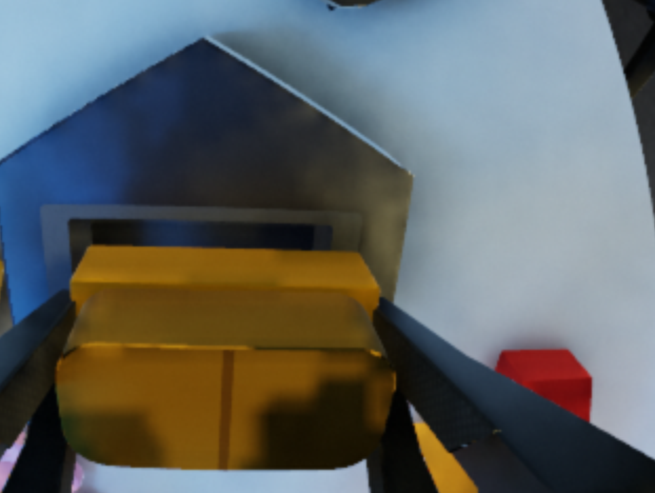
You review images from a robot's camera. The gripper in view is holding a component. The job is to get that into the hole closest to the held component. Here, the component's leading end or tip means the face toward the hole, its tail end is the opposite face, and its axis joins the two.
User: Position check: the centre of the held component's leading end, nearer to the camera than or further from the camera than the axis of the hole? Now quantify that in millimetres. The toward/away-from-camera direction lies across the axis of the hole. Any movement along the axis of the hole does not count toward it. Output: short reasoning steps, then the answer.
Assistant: Leading end at (222, 308), hole at (198, 281)
Gap along the axis ≈ 7.8 mm
Pushed straight in, it lands at (222, 293)
Its miss has a component of 10.3 px further from the camera
Scale that way ≈ 3.63 px/mm
Offset = 10.3 / 3.63 = 2.8 mm
Final answer: Further, 2.8 mm
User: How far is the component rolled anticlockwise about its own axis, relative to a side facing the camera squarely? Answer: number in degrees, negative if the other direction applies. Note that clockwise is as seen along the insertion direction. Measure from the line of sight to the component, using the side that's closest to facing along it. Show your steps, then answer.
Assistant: Across its leading end, its midline runs from (91, 304) to (352, 310)
Square to the camera, that would run from (92, 311) to (352, 304)
So it's rolled about 3° clockwise
Final answer: -3
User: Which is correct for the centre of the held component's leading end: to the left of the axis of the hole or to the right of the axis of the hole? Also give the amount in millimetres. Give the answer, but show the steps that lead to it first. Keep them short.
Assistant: Leading end at (222, 308), hole at (198, 281)
Gap along the axis ≈ 7.8 mm
Pushed straight in, it lands at (222, 293)
Its miss has a component of 24.6 px to the right
Scale that way ≈ 4.06 px/mm
Offset = 24.6 / 4.06 = 6.1 mm
Final answer: Right, 6.1 mm
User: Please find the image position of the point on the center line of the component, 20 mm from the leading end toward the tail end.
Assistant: (224, 355)
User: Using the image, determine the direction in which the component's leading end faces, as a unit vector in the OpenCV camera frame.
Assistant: [0.00, -0.42, 0.91]
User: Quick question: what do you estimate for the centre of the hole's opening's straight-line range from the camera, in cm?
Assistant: 13.8 cm
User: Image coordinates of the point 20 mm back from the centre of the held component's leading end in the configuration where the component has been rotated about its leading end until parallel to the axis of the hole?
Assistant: (222, 355)
